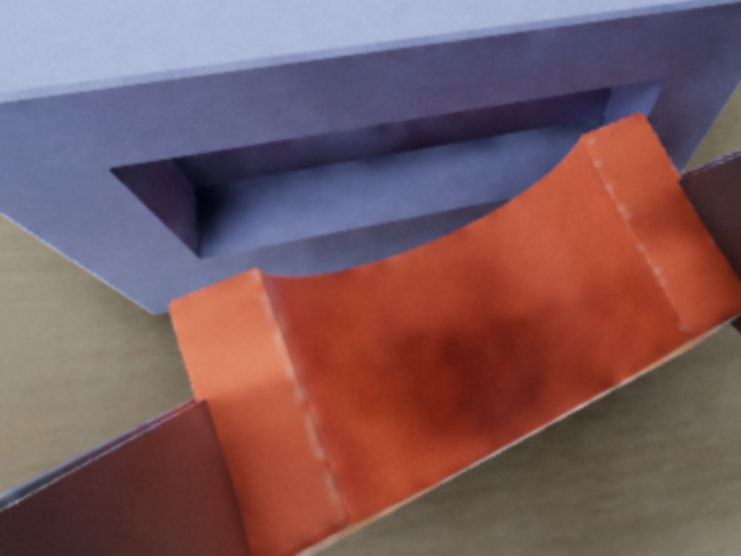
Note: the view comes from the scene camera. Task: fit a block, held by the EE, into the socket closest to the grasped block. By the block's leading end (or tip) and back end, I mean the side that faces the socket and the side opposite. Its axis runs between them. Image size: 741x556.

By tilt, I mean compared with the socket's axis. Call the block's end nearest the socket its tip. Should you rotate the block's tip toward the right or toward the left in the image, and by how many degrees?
Toward the right, 12°
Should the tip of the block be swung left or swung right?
It should be swung right.
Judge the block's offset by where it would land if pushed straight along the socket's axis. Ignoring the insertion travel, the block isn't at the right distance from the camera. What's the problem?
It's too far from the camera.
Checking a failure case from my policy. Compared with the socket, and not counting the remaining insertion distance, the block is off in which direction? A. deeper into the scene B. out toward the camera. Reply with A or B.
A
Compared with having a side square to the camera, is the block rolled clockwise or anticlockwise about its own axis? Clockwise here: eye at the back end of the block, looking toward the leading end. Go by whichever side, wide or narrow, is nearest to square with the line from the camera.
clockwise
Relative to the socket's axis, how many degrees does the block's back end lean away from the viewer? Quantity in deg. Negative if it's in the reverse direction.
+1
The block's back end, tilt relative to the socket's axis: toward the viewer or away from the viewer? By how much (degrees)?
1 deg away
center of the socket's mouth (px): (420, 173)
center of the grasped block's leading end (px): (433, 229)
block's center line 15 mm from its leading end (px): (477, 330)
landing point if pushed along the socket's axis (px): (423, 179)
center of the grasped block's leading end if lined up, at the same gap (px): (430, 225)
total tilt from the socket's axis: 12 deg
